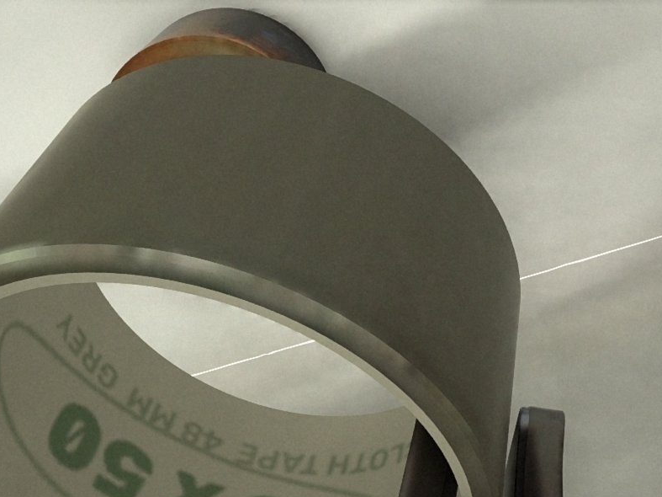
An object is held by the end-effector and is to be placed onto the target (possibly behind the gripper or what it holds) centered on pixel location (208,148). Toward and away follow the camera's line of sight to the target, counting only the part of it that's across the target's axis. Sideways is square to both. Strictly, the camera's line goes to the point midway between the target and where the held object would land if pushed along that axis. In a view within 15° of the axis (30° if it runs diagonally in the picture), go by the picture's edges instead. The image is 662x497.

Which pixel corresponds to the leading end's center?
(282, 274)

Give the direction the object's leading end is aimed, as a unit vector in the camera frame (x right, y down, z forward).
[0.16, -0.68, 0.72]

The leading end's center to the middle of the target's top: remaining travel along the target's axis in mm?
37 mm

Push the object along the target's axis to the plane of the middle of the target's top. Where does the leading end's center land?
(314, 191)

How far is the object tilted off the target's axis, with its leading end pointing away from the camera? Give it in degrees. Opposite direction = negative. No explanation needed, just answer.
-11

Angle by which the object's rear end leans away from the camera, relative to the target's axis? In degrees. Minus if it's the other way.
11

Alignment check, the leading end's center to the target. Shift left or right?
left

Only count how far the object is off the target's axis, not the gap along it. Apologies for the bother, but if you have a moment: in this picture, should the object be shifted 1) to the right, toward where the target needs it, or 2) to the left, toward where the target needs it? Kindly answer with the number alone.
2

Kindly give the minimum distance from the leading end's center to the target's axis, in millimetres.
24 mm
